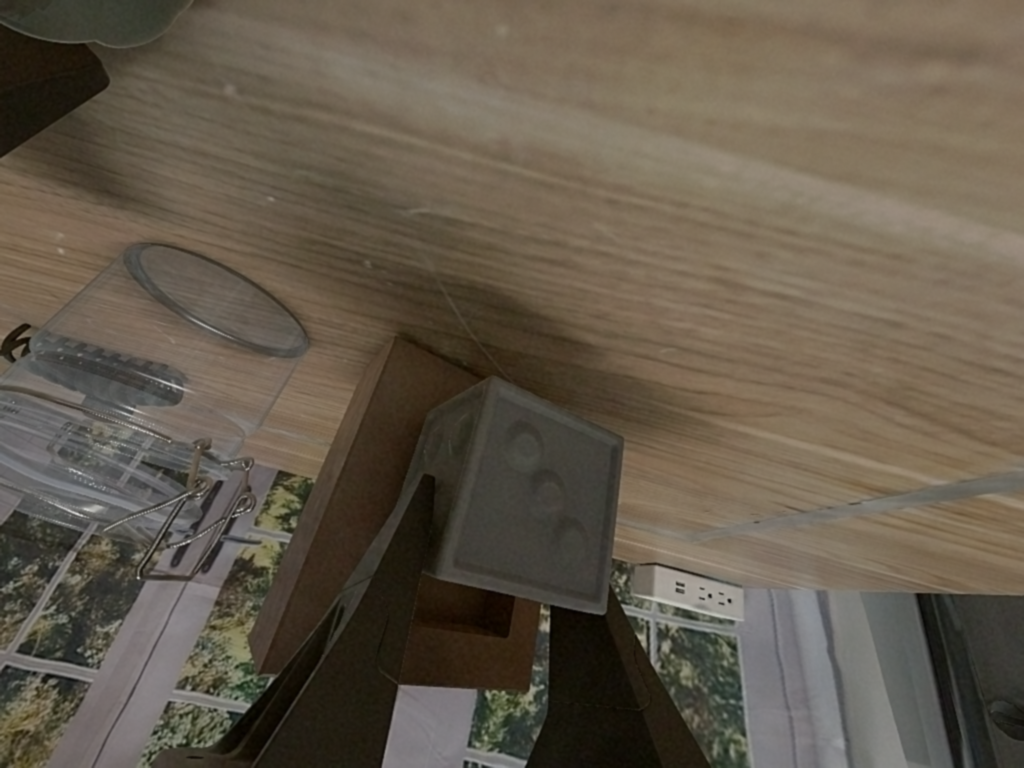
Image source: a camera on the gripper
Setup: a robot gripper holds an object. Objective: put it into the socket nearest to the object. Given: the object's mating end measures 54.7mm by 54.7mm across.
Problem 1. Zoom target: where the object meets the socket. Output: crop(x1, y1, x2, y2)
crop(240, 228, 780, 768)
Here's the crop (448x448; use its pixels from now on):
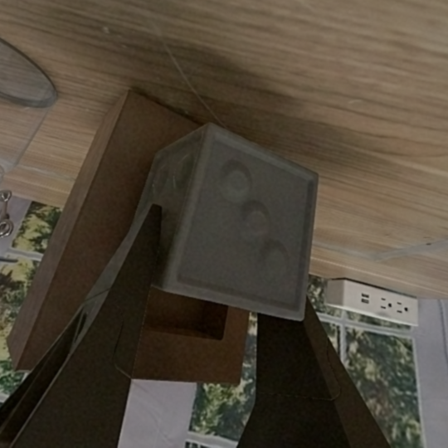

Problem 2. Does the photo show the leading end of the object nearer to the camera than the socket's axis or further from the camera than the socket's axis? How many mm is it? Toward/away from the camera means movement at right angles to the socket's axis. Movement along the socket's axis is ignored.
10 mm nearer

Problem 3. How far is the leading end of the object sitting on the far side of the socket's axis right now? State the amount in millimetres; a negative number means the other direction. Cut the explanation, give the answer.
-10

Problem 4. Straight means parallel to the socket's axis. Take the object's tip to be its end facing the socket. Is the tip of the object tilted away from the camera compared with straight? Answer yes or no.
yes

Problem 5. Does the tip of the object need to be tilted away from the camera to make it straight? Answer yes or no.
no

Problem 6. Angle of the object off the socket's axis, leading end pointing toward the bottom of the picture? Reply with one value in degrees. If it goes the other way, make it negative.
-2

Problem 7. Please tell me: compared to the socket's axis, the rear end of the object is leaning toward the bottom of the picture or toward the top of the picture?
Down

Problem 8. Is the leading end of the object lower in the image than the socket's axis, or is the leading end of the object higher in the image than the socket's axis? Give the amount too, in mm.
22 mm higher
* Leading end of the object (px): [189, 222]
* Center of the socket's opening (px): [190, 271]
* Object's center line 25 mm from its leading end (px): [214, 222]
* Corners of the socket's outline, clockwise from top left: [157, 201], [241, 230], [222, 340], [120, 326]
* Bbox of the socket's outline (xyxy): [120, 201, 241, 340]
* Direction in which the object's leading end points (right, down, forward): [-0.52, 0.25, 0.82]
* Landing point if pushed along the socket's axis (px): [176, 224]
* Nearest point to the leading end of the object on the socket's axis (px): [204, 273]
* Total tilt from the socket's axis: 5 deg
